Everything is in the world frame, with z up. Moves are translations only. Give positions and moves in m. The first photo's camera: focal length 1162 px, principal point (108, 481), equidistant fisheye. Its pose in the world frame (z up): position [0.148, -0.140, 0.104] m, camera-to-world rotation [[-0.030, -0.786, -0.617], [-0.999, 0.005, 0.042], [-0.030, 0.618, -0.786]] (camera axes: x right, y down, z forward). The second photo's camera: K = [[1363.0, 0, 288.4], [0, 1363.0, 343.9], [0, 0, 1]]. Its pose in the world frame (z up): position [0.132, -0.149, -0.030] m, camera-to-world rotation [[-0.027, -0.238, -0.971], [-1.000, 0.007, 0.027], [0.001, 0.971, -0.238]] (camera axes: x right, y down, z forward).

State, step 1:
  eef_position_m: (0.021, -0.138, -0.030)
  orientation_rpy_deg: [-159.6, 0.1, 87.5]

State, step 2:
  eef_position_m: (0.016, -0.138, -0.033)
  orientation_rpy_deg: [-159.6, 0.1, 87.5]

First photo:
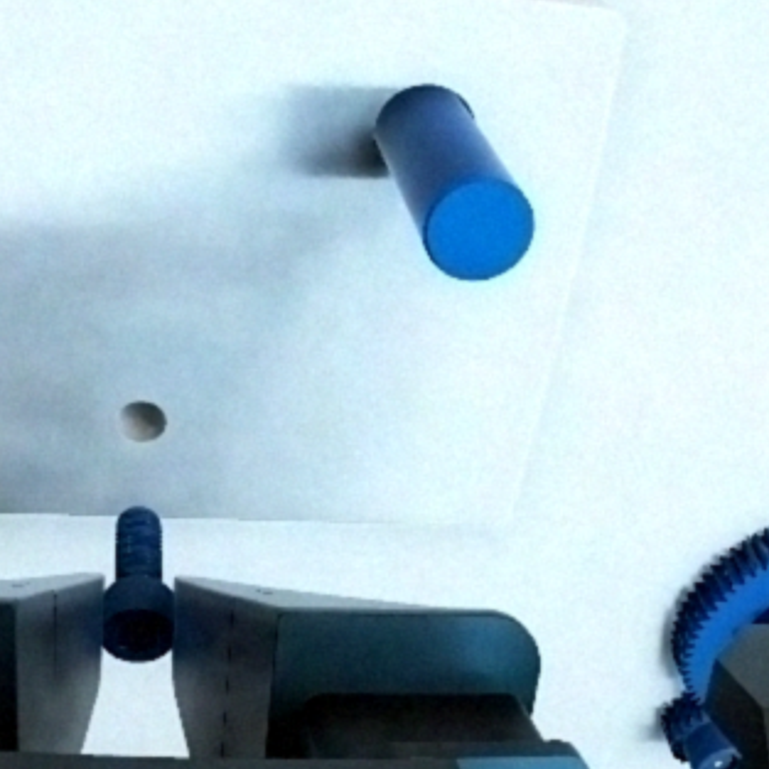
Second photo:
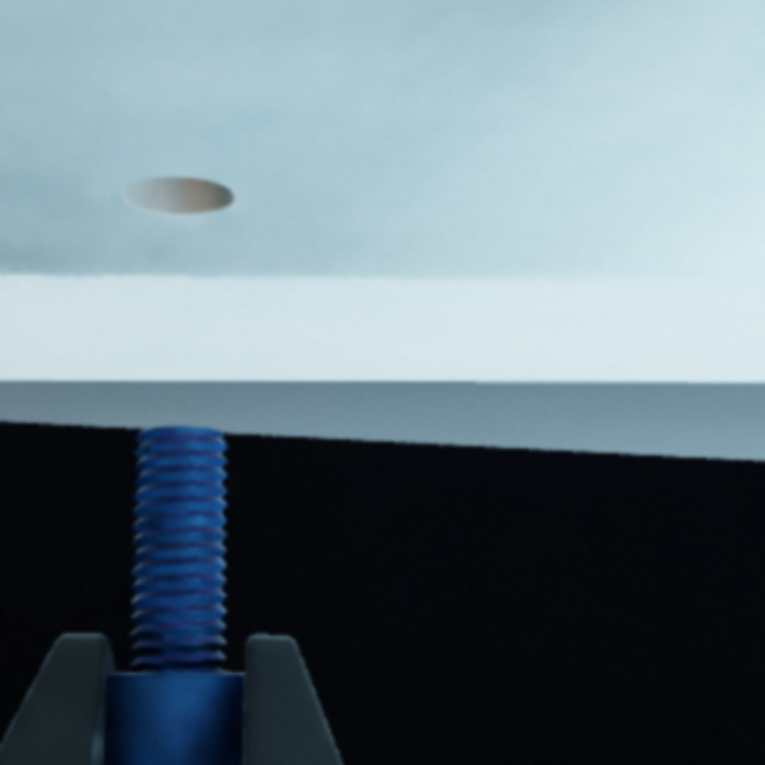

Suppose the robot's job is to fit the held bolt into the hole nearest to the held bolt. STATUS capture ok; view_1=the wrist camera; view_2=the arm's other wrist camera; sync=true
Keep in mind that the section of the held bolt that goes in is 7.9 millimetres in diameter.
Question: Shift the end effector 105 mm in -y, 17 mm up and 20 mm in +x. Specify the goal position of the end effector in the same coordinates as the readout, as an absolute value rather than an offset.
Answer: (0.036, -0.243, -0.016)
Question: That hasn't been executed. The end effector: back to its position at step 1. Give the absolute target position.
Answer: (0.021, -0.138, -0.030)
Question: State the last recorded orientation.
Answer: [-159.6, 0.1, 87.5]
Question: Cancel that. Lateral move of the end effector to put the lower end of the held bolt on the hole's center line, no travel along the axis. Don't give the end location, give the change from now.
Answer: (0.009, 0.000, 0.000)
